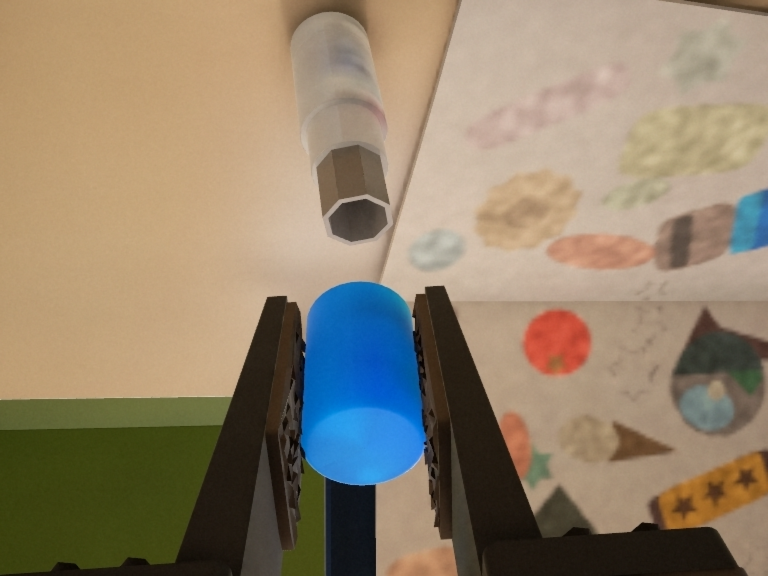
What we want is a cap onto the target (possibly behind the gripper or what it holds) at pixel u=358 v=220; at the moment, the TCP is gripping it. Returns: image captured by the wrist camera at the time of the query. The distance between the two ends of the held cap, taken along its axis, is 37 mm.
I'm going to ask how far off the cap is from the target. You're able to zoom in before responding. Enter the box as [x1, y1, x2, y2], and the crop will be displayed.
[100, 110, 530, 540]
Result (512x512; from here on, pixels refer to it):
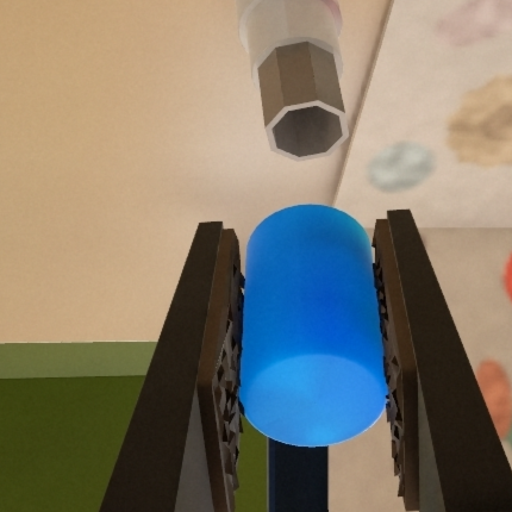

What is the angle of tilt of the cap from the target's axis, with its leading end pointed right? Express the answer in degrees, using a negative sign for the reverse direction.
4

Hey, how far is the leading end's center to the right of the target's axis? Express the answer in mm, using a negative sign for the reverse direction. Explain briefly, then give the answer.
Leading end at (309, 253), target at (307, 132)
Gap along the axis ≈ 34.9 mm
Pushed straight on, it lands at (289, 125)
Its miss has a component of 16.4 px left
Scale that way ≈ 4.61 px/mm
Offset = 16.4 / 4.61 = 3.6 mm
So: -3.6

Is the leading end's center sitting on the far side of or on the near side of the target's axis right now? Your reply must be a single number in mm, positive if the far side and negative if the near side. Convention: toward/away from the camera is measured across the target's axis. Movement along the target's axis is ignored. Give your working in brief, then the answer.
Leading end at (309, 253), target at (307, 132)
Gap along the axis ≈ 34.9 mm
Pushed straight on, it lands at (289, 125)
Its miss has a component of 9.7 px to the near side
Scale that way ≈ 3.24 px/mm
Offset = 9.7 / 3.24 = 3.0 mm
So: -3.0

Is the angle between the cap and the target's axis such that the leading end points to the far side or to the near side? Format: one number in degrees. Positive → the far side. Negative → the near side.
14

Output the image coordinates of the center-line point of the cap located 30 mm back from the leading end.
(313, 368)

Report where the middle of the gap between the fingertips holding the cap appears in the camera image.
(309, 282)

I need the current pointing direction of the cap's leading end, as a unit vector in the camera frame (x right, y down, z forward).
[-0.05, -0.60, 0.80]

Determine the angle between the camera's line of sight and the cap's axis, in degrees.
39°

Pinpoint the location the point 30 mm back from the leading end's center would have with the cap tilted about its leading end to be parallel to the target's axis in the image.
(329, 393)
